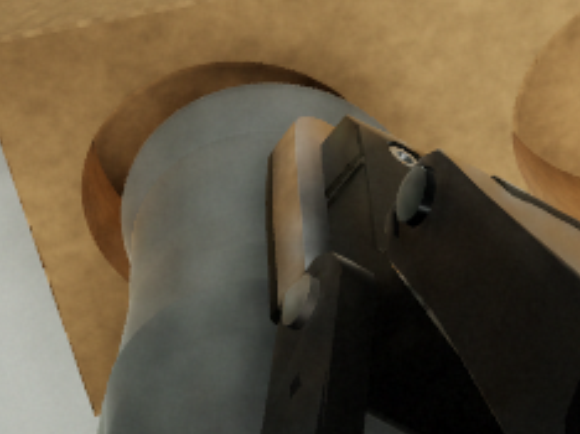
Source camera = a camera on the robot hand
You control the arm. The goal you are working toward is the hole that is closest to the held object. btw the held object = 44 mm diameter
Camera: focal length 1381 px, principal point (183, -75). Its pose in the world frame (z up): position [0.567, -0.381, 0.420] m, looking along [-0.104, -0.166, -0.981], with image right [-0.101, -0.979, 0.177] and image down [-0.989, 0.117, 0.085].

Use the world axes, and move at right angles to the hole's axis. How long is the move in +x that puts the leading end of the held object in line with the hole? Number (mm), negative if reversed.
+1
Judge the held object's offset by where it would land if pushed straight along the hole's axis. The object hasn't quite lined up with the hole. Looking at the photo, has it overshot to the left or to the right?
It has overshot to the right.
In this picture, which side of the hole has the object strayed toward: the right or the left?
It has strayed toward the right.
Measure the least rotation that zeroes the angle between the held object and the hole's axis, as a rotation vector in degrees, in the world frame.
[1, -4, 1]
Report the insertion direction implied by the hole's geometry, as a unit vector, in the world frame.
[0.31, -0.24, -0.92]
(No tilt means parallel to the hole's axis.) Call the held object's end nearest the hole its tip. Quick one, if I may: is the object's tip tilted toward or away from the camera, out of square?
Away
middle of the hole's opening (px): (236, 196)
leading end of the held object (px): (272, 214)
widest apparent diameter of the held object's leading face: 302 px
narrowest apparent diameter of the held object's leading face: 258 px
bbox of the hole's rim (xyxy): [81, 61, 392, 320]
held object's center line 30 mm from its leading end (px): (269, 345)
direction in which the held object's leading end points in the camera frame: [0.07, -0.36, 0.93]
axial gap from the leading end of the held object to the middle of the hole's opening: 4 mm
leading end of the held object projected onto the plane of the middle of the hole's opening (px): (271, 197)
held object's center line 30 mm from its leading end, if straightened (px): (275, 358)
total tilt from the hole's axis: 4°
